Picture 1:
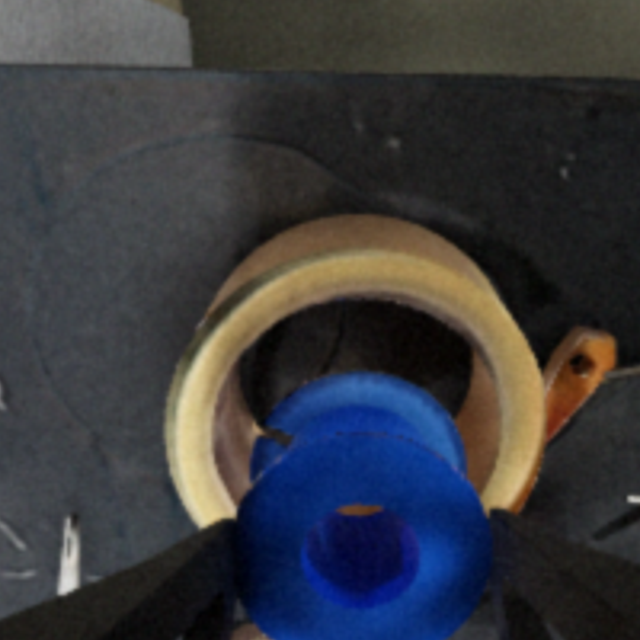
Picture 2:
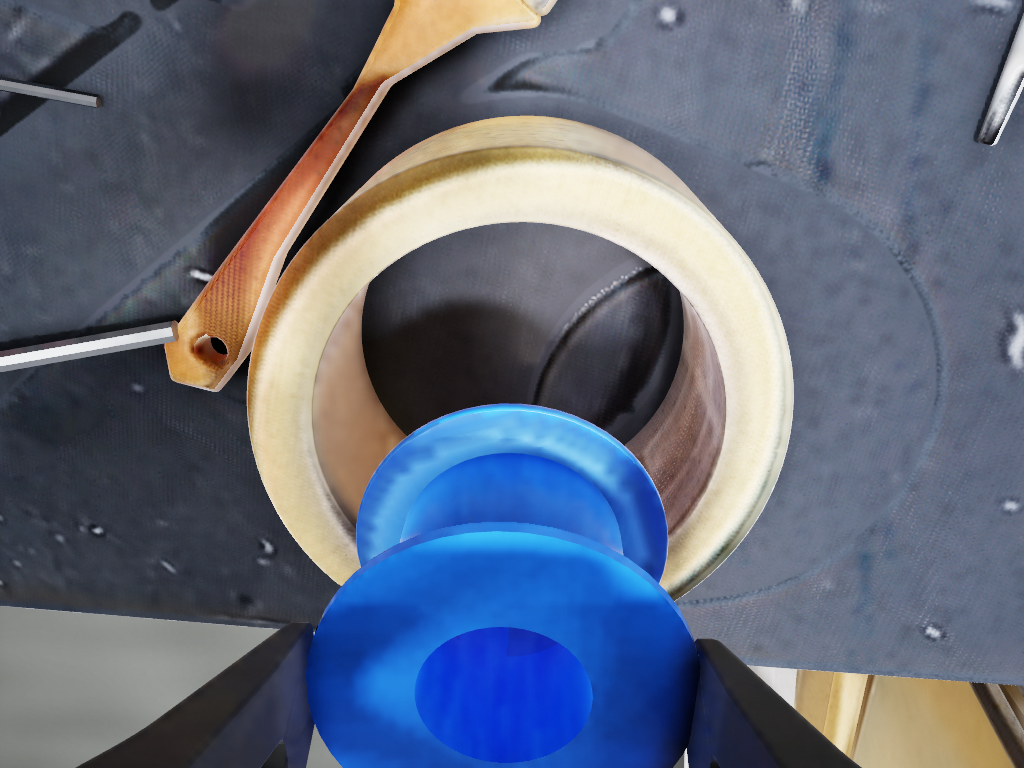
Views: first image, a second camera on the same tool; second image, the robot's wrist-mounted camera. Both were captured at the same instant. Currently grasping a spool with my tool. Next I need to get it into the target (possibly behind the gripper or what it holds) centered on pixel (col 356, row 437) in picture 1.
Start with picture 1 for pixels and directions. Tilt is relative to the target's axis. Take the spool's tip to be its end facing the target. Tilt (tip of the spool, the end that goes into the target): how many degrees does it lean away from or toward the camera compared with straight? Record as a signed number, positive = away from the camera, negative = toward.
2°

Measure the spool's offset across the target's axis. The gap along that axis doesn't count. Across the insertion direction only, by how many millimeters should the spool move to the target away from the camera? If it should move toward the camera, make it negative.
+6.2 mm

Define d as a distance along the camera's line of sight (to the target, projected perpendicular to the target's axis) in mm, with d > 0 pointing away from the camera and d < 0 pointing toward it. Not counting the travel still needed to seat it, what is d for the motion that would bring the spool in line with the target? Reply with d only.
6.2
